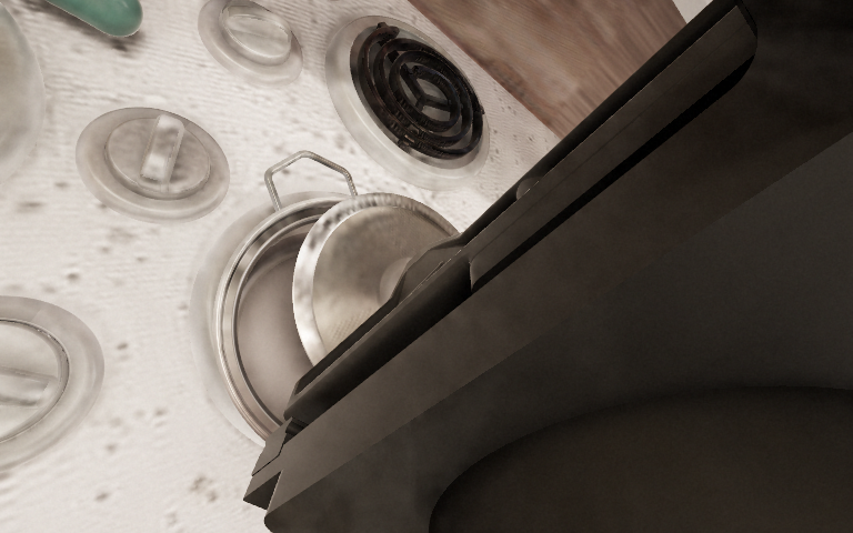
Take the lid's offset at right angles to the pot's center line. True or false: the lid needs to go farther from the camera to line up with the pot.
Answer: False
